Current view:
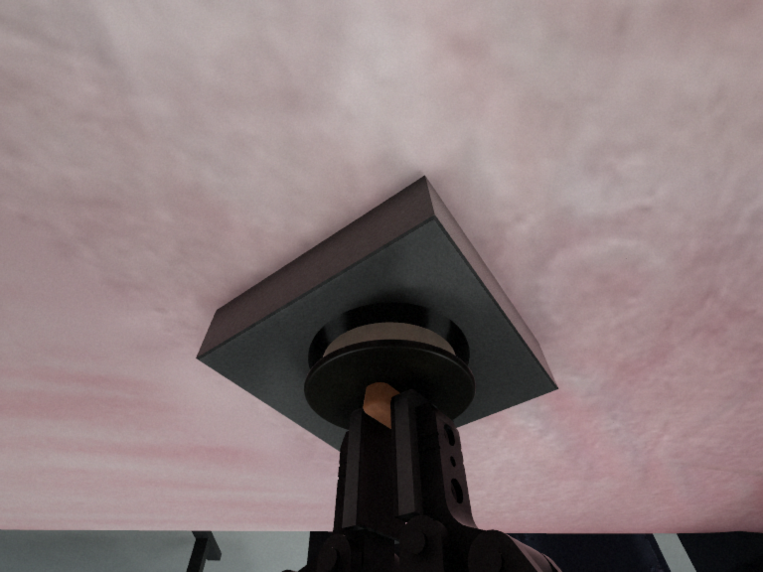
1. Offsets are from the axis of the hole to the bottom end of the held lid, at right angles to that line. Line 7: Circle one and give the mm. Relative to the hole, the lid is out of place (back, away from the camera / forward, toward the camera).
Forward, toward the camera, 2.5 mm

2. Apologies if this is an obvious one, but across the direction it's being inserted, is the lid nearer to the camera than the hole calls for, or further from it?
nearer

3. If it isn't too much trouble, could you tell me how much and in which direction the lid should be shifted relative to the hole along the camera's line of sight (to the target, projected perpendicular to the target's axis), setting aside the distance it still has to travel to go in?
2.5 mm away from the camera

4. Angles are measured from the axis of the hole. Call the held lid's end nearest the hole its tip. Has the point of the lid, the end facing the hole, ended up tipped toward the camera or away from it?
Toward the camera

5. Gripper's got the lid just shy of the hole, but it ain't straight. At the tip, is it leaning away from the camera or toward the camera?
Toward
